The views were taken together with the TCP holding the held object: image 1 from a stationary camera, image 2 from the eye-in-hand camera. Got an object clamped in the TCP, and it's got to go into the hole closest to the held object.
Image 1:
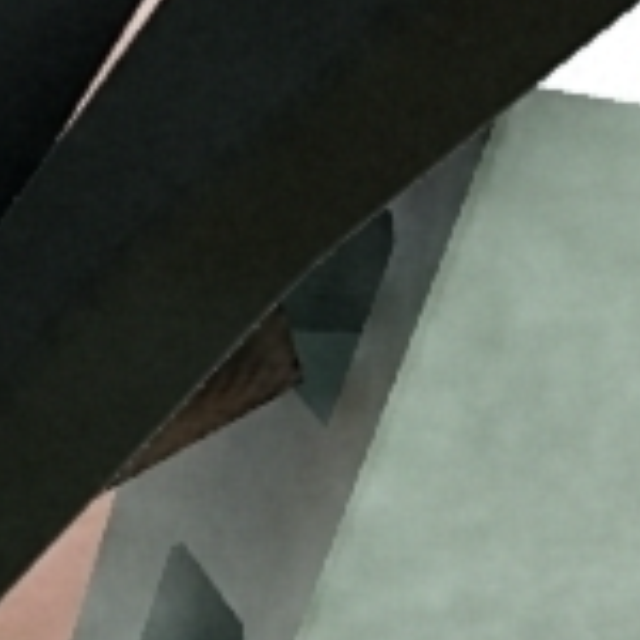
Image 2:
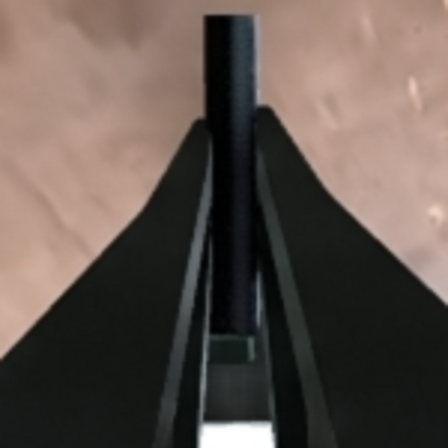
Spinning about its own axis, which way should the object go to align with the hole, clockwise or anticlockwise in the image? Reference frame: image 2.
It should go anticlockwise.
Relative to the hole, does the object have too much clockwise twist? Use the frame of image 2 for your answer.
Yes.
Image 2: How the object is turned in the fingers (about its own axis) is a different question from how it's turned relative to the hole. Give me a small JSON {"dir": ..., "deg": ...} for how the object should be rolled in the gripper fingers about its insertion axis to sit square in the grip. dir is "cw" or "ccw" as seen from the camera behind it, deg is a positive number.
{"dir": "ccw", "deg": 7}
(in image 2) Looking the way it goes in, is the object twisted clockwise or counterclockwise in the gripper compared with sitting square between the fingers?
It's twisted clockwise in the gripper.
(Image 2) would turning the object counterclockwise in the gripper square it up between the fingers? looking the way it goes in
yes
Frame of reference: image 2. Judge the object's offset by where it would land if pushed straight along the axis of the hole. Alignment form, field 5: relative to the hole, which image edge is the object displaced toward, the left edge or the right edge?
Right edge
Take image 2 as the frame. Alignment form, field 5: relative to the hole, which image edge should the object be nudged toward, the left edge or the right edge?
Left edge
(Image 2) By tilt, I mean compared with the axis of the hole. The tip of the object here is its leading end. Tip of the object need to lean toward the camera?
No
